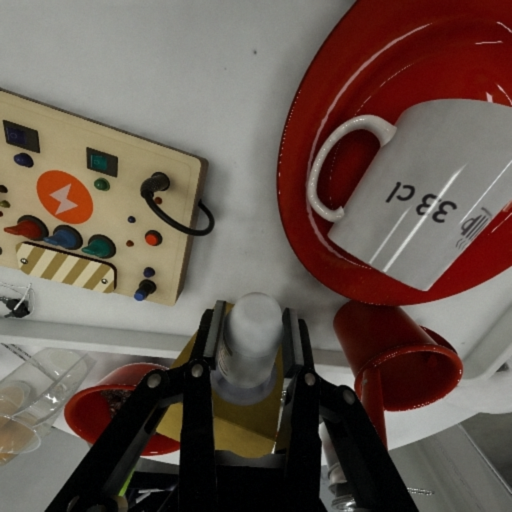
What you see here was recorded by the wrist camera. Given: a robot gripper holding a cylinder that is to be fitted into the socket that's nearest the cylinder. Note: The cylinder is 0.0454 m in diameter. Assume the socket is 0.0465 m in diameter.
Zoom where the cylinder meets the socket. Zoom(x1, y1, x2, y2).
zoom(160, 230, 390, 460)
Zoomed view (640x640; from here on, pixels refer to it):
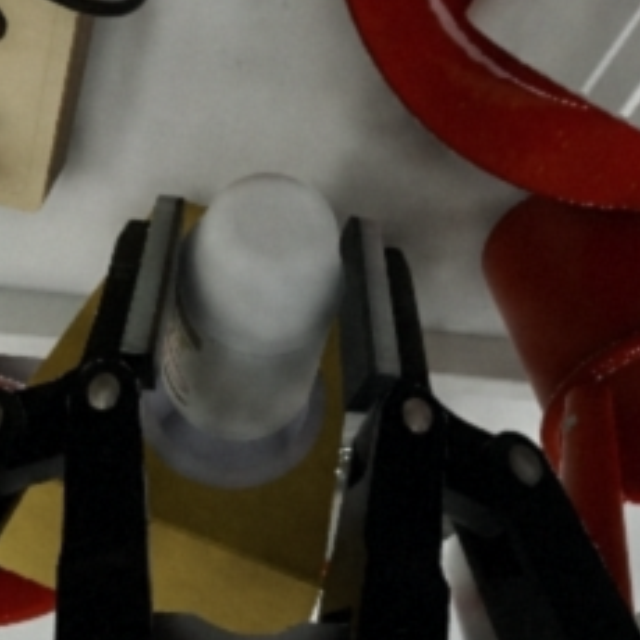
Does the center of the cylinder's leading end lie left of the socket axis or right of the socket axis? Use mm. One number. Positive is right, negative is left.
+0.8
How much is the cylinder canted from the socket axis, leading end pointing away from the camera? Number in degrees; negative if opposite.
+17
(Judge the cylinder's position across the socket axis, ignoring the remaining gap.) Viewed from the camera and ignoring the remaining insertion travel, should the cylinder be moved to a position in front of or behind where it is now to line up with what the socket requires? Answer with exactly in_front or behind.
in_front
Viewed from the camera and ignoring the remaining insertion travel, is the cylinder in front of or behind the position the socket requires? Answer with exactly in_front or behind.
behind
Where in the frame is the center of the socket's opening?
(231, 383)
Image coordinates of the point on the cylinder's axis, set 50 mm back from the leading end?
(262, 265)
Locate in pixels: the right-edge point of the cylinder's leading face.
(315, 368)
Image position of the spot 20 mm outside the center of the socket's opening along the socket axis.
(239, 335)
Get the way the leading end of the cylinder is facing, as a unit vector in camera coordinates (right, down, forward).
[-0.14, 0.74, 0.66]
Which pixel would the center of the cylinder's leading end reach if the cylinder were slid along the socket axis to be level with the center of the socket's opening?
(235, 372)
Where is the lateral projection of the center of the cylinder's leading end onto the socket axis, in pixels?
(234, 362)
